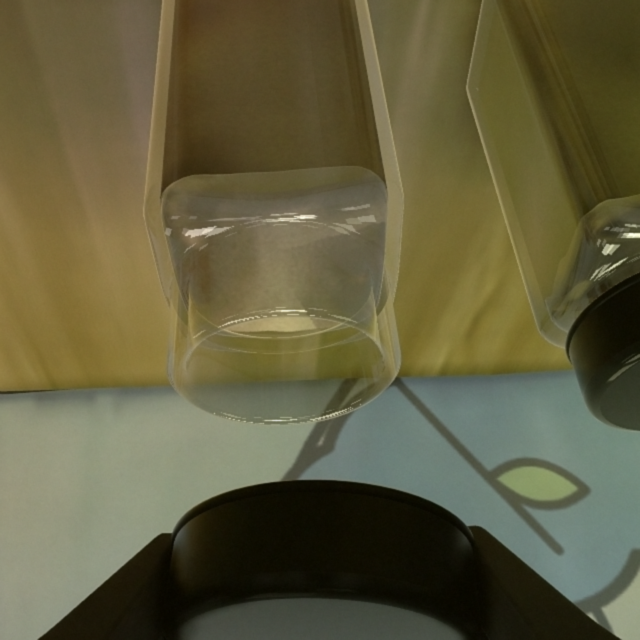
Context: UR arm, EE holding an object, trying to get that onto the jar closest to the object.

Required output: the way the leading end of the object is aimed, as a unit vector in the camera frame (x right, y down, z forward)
[0.03, -0.76, 0.65]
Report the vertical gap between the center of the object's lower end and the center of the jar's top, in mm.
26.8 mm
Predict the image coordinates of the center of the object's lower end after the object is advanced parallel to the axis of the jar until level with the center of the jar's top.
(310, 388)
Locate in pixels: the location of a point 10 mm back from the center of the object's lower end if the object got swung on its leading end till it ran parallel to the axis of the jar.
(329, 623)
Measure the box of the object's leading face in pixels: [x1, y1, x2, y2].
[171, 477, 475, 603]
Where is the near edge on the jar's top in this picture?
(280, 310)
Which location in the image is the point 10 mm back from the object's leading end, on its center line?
(321, 621)
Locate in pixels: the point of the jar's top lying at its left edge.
(169, 385)
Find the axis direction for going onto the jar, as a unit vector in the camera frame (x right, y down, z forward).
[-0.08, -0.82, 0.56]
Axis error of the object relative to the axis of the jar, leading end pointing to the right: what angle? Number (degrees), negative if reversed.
6
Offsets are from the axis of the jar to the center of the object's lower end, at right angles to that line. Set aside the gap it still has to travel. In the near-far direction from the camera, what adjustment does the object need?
Move it nearer the camera.
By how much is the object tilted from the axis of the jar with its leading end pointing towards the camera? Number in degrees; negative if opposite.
-7
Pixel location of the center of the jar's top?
(286, 377)
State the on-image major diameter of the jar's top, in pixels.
234 px
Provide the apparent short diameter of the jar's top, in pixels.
118 px
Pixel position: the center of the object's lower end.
(323, 550)
